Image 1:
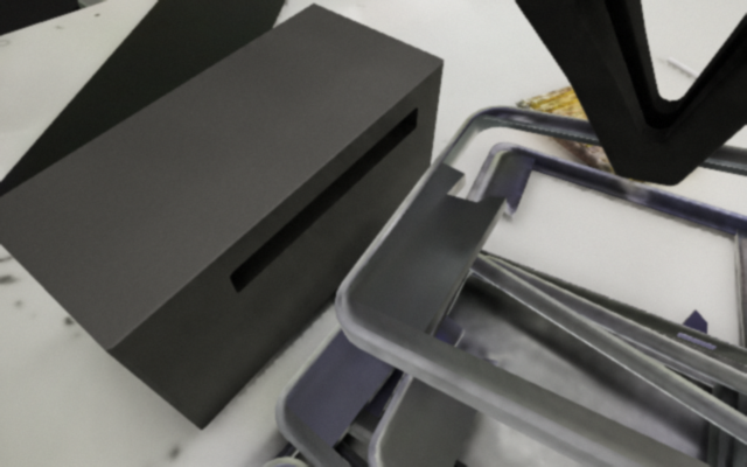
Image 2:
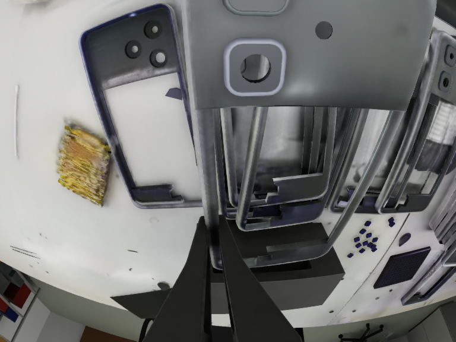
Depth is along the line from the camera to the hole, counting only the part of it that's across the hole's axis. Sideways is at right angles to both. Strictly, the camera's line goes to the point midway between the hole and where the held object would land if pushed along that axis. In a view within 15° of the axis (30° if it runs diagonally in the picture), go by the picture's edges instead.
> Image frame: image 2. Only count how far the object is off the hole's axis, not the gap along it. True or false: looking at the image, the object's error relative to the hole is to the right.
True

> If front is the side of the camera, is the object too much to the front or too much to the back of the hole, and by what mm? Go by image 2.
Too much to the front, 12 mm.

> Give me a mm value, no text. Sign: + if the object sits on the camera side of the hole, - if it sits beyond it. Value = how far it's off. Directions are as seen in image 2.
12

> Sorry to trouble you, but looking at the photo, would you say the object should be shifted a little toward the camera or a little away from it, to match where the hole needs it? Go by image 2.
away

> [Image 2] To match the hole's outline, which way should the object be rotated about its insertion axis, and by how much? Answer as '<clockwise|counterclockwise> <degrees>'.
clockwise 2.1

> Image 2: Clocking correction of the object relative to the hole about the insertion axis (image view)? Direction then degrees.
CW 2.1 deg

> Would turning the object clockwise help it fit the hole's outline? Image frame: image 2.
Yes.

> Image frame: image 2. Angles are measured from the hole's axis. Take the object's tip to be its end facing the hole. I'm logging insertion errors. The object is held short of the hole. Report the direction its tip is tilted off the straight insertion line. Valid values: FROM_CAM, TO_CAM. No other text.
FROM_CAM
